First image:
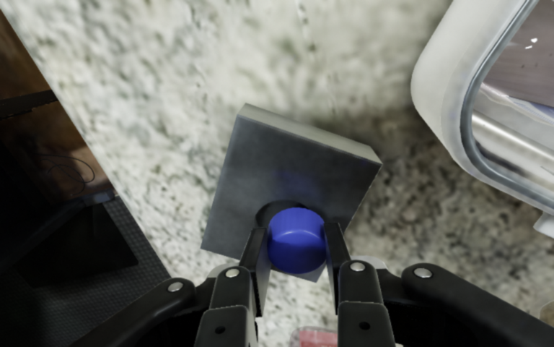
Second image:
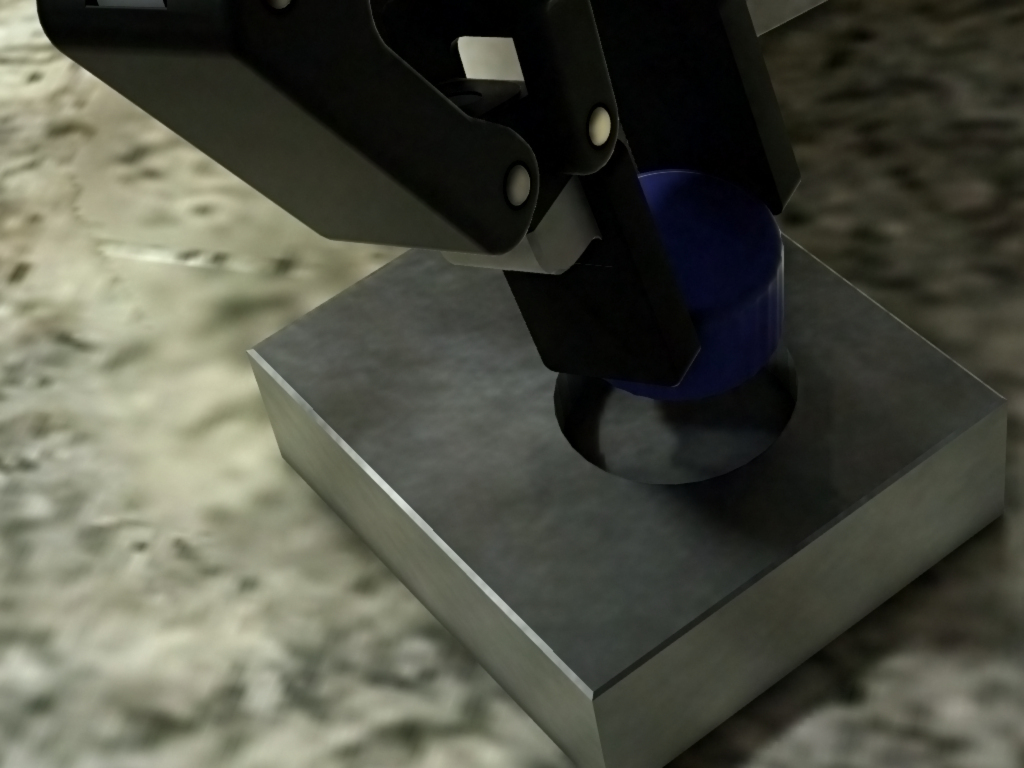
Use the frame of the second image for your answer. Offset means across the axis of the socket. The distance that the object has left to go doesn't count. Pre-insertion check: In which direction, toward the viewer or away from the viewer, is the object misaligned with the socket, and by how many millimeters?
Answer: Away from the viewer, 7 mm

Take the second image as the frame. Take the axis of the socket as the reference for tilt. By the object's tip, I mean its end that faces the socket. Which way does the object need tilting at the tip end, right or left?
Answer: Right

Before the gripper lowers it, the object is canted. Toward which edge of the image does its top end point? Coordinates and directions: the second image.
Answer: Right

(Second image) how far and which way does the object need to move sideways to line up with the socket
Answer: 1 mm left

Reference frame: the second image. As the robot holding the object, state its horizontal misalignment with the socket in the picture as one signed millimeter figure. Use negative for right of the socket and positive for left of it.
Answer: -1 mm

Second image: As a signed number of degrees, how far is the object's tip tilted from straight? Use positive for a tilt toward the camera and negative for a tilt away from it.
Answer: -3°
